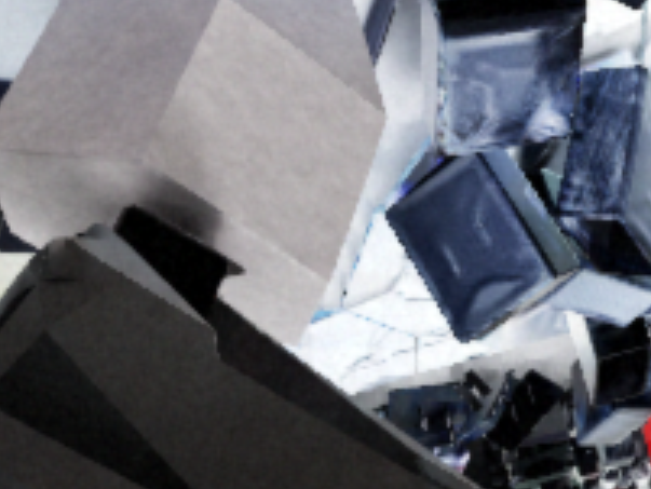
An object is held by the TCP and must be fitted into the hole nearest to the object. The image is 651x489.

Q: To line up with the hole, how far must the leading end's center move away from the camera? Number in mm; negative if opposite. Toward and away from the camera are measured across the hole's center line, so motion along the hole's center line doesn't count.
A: 2.6

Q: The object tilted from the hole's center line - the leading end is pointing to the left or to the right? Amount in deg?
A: 1° right

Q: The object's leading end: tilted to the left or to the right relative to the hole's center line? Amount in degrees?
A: 1° right

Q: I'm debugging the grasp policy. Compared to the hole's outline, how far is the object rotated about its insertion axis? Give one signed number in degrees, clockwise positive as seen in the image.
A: -8°

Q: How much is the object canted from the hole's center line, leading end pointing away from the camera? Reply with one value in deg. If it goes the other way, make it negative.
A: 1

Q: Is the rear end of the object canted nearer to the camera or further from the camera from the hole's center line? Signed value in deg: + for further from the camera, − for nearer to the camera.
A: -1

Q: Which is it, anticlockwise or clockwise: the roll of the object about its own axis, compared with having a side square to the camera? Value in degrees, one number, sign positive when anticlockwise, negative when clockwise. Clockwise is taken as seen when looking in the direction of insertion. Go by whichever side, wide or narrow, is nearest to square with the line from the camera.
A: -11
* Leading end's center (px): [146, 255]
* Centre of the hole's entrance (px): [147, 255]
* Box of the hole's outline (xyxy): [59, 205, 250, 295]
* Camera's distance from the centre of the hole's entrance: 18.6 cm
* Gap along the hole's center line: 0.8 mm
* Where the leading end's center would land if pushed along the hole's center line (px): [148, 251]
